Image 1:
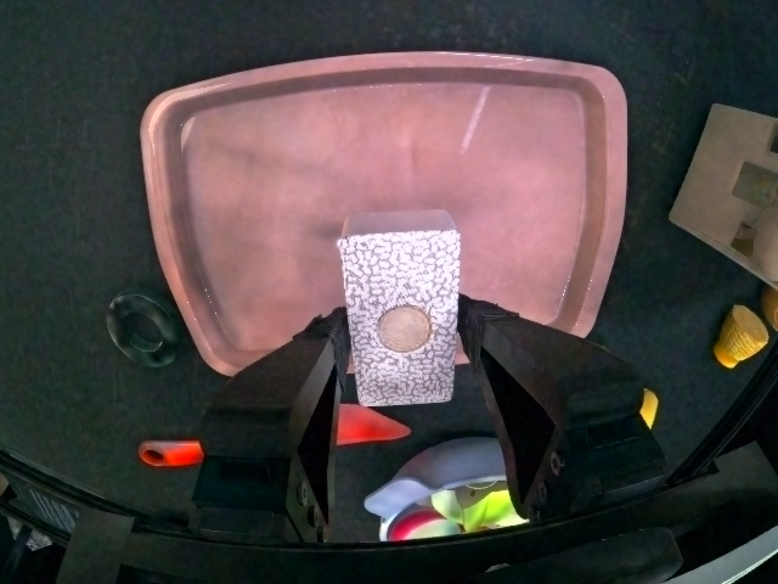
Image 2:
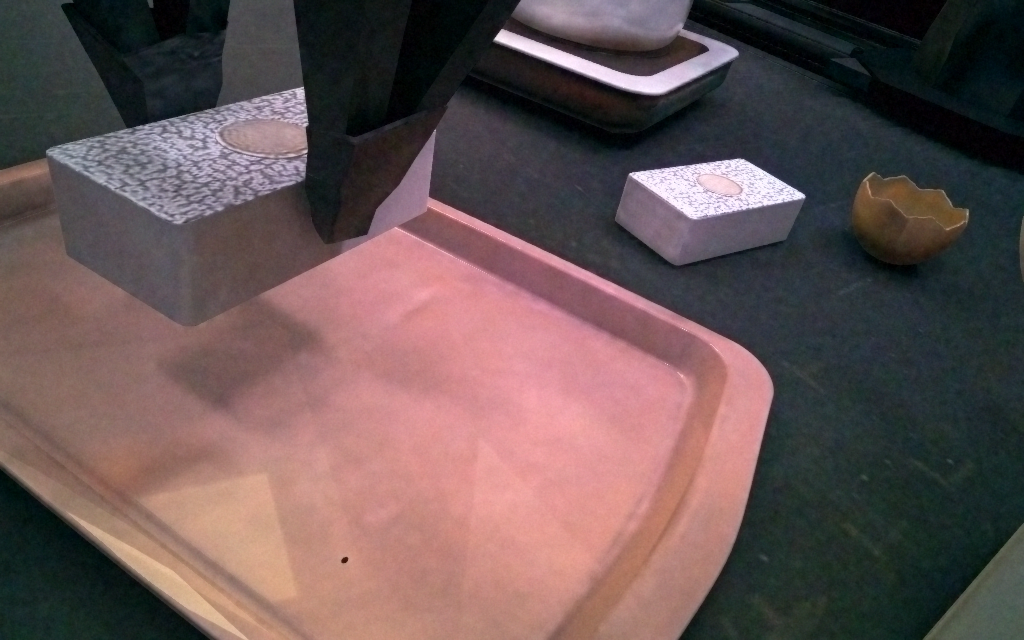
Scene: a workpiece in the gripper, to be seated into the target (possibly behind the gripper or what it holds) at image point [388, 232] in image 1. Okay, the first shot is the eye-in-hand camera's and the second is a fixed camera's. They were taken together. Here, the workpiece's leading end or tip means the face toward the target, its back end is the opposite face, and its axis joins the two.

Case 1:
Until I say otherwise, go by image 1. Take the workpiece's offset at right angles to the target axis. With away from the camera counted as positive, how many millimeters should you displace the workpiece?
-15.8 mm
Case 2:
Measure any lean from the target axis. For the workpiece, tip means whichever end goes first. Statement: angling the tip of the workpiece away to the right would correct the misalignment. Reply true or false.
false
